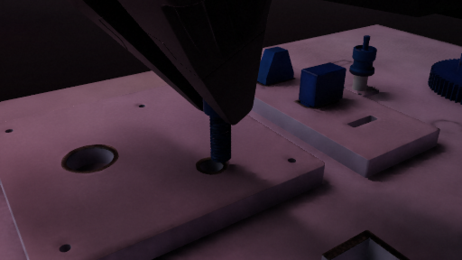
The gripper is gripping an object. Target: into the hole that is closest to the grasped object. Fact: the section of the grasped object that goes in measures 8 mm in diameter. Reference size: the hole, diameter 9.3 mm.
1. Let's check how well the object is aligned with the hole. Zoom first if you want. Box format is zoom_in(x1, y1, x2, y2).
zoom_in(170, 90, 270, 190)
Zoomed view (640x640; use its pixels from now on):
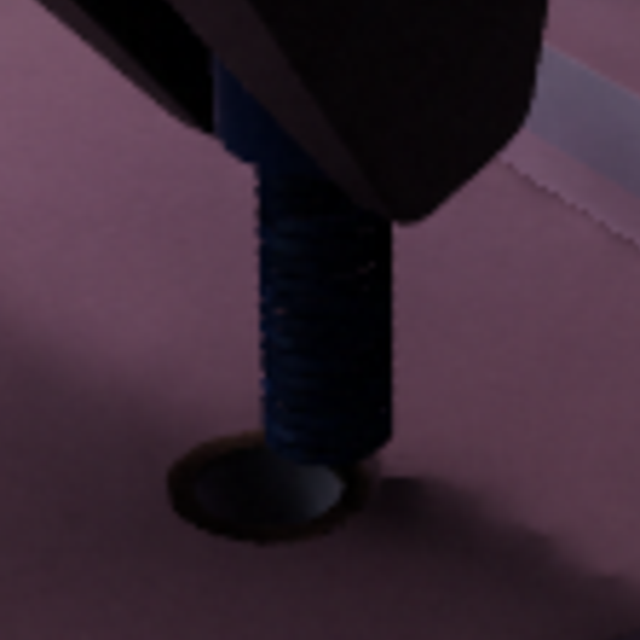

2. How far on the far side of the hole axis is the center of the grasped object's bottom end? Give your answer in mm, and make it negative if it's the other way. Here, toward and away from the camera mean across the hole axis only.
-0.2

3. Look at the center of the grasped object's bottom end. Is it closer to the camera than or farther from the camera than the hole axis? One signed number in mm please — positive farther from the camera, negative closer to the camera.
-0.2

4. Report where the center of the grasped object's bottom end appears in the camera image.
(327, 431)

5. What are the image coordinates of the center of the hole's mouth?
(268, 484)

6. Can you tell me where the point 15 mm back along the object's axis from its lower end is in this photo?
(325, 210)

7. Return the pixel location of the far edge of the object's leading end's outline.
(326, 397)

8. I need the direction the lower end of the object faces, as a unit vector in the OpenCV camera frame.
[0.00, 0.88, 0.47]

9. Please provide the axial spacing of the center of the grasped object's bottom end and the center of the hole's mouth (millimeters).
3.8 mm

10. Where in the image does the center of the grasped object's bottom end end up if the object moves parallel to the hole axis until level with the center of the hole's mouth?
(328, 485)

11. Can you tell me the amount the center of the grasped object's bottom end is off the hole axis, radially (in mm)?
3.7 mm
